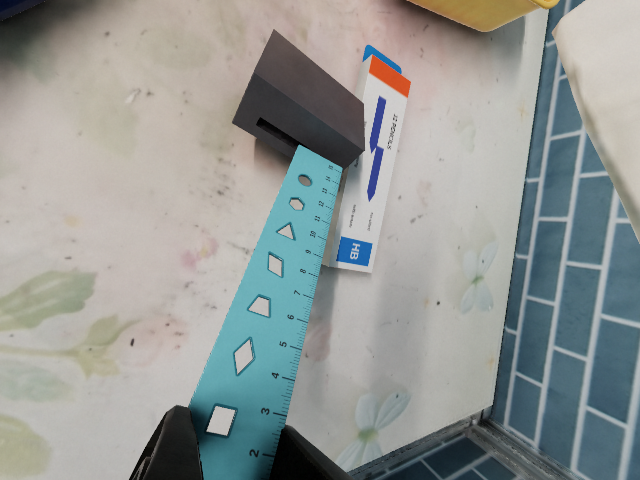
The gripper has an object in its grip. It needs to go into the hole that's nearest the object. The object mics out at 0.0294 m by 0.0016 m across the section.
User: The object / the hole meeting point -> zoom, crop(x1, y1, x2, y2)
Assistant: crop(170, 70, 470, 370)
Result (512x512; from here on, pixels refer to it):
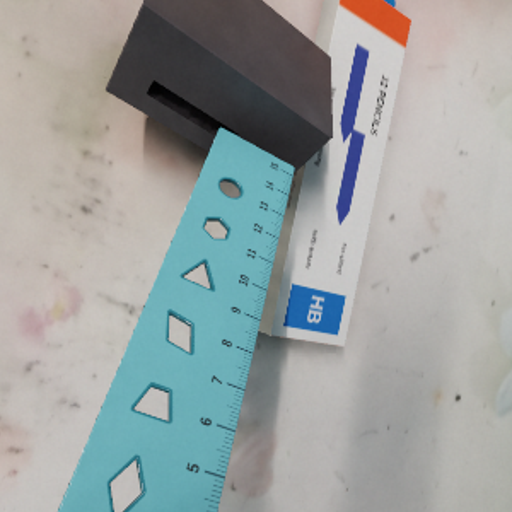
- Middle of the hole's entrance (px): (194, 114)
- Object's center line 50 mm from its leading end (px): (223, 257)
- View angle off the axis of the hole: 37°
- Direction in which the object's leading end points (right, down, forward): [0.19, -0.80, 0.57]
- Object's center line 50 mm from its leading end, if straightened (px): (243, 265)
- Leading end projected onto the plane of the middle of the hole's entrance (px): (260, 128)
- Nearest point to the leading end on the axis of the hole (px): (189, 134)

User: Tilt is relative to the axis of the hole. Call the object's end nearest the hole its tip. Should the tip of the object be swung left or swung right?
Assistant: It should be swung left.

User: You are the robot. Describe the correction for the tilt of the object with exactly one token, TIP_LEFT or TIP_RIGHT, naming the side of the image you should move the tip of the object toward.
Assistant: TIP_LEFT

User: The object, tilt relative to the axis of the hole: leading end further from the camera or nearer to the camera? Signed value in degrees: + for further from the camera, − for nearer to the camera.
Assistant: 2

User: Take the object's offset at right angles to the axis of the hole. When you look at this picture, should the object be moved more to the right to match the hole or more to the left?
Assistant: left

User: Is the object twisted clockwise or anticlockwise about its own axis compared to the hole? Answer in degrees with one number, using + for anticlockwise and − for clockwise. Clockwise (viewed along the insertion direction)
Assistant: 10

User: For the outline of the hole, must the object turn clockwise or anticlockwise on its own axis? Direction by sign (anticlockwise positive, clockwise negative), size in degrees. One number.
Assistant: -10
